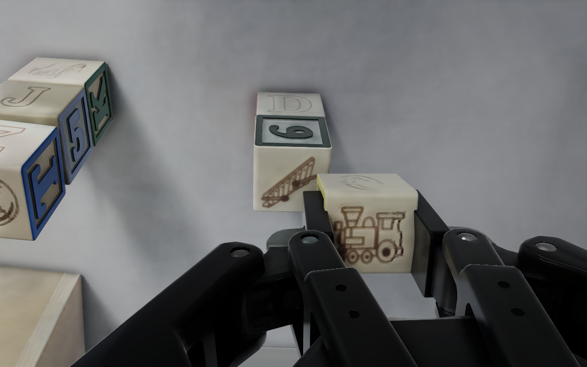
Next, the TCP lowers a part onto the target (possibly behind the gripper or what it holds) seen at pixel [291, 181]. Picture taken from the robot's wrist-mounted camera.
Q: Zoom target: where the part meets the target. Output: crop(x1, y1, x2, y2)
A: crop(200, 57, 510, 367)
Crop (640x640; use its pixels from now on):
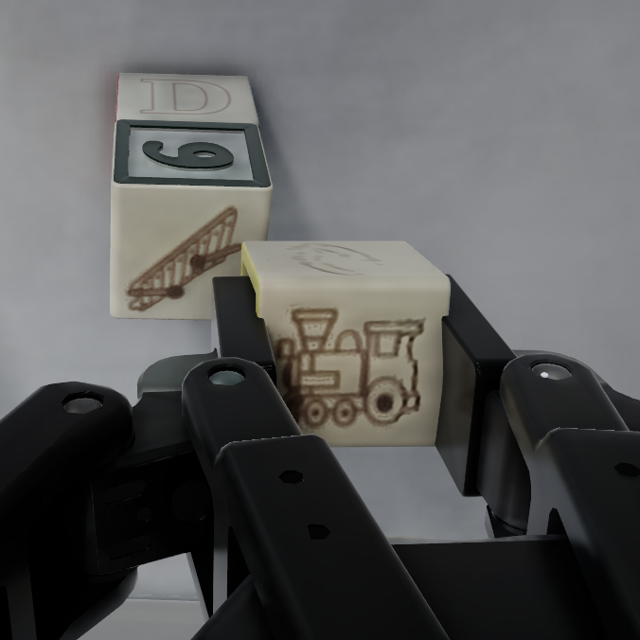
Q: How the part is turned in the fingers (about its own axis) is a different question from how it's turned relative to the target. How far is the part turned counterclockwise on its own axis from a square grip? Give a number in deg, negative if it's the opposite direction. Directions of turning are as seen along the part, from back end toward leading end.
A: -0.9
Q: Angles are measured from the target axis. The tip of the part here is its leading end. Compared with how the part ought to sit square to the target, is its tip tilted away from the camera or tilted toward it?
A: Away from the camera
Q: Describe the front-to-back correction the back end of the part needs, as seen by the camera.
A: Leaning away from the camera
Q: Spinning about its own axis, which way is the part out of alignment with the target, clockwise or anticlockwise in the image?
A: It's out anticlockwise.
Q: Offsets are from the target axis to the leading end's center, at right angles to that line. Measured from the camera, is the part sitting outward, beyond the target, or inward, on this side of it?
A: Outward
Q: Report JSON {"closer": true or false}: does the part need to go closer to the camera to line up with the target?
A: {"closer": true}
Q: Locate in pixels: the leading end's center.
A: x=320, y=313
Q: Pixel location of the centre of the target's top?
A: x=188, y=256
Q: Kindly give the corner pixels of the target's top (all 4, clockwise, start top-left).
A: x=111, y=183, x=274, y=188, x=259, y=323, x=109, y=320
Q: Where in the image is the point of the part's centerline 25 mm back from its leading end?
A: x=346, y=358
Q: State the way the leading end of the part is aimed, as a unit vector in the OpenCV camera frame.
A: [-0.04, -0.23, 0.97]
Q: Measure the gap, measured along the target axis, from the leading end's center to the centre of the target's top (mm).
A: 12.0 mm
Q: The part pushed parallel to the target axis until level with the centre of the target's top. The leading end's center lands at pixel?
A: x=310, y=278
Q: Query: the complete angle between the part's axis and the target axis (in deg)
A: 18.8°
